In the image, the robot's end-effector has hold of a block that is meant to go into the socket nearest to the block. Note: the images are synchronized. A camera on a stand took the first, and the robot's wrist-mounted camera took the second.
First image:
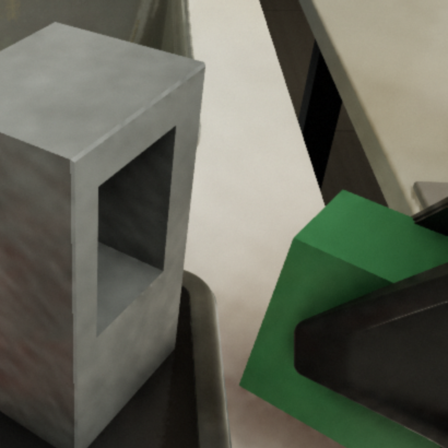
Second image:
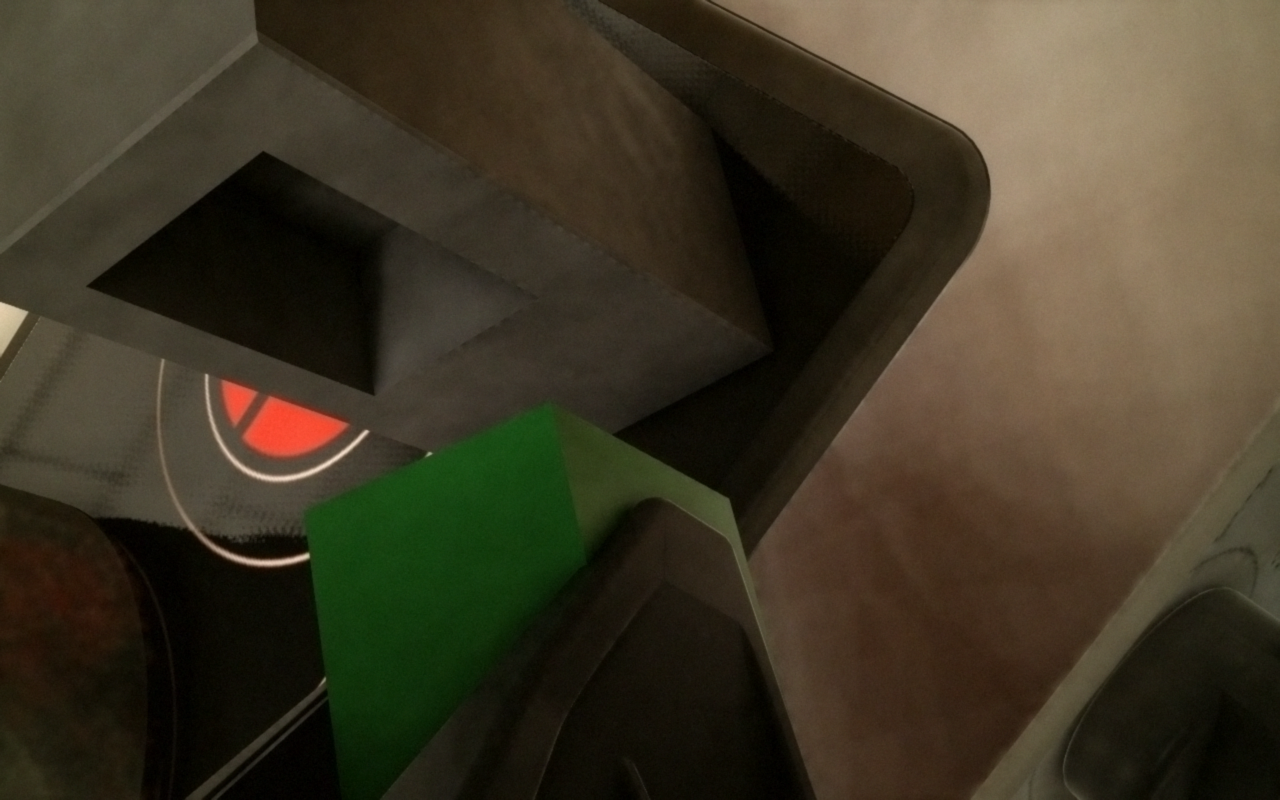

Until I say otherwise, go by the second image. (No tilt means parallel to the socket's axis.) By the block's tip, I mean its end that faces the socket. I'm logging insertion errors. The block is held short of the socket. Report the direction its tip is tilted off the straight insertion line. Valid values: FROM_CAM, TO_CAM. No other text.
TO_CAM
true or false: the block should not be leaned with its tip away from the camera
false
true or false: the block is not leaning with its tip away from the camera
true
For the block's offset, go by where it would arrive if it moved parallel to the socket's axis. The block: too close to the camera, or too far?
Too close
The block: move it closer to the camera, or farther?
Farther
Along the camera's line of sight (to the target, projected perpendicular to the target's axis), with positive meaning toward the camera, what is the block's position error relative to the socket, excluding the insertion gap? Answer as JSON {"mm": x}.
{"mm": 2.0}
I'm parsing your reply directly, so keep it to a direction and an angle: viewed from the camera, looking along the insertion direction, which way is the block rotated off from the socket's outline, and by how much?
clockwise 8.4°
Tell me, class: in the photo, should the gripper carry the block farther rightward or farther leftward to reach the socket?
It should carry it farther leftward.
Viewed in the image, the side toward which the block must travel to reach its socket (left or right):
Left
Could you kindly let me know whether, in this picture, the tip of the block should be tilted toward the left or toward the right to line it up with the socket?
The tip should be tilted toward the right.
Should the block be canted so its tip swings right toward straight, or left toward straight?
Right
